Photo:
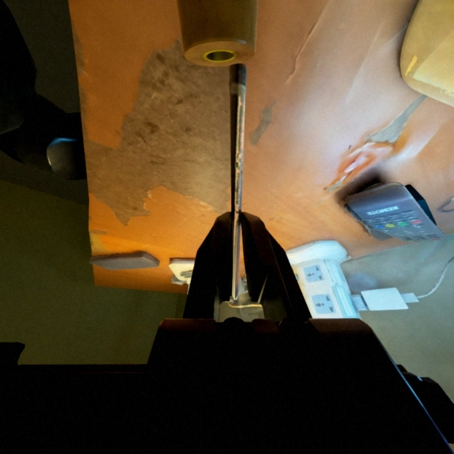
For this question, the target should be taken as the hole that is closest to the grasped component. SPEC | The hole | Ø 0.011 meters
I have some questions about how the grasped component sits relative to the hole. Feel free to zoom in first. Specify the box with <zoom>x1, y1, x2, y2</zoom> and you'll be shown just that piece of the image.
<zoom>160, 0, 310, 150</zoom>
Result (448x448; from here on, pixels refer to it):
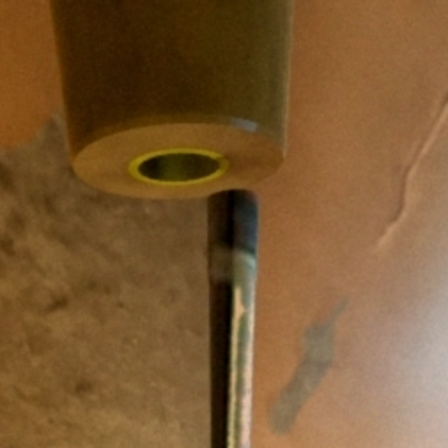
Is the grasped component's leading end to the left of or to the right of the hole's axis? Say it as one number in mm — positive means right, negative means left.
7
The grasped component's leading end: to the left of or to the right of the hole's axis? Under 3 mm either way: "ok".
Right
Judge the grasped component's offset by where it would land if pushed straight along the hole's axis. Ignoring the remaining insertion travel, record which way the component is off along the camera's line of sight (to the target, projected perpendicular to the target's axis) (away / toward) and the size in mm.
Toward, 2 mm
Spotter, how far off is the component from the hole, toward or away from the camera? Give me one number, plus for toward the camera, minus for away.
+2 mm
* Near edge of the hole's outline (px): x=176, y=152
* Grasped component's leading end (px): x=233, y=198
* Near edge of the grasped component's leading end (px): x=234, y=188
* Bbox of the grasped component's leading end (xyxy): [206, 188, 259, 207]
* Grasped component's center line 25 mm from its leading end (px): x=230, y=413
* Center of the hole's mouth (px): x=178, y=168
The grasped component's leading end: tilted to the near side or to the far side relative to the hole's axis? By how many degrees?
Far side, 2°
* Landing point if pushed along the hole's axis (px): x=233, y=159
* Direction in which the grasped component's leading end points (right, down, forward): [-0.03, -0.82, -0.56]
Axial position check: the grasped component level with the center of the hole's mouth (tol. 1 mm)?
No
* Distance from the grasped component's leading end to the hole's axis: 8 mm
